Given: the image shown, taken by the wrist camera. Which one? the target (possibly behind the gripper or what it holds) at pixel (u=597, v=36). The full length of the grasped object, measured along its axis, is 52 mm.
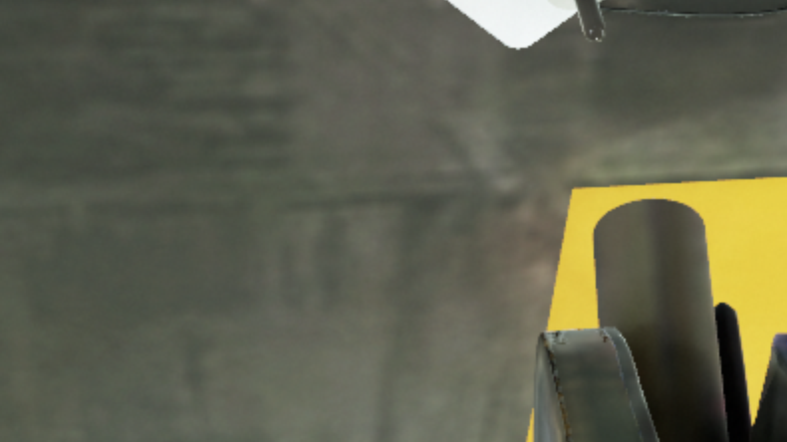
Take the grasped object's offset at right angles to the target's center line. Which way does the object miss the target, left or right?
left

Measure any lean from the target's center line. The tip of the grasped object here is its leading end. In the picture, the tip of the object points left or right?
right

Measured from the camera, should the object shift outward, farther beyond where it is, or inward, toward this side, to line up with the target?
Inward

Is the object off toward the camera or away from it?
away

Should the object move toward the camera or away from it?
toward

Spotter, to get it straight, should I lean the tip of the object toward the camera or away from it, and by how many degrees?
Away from the camera, 6.8°
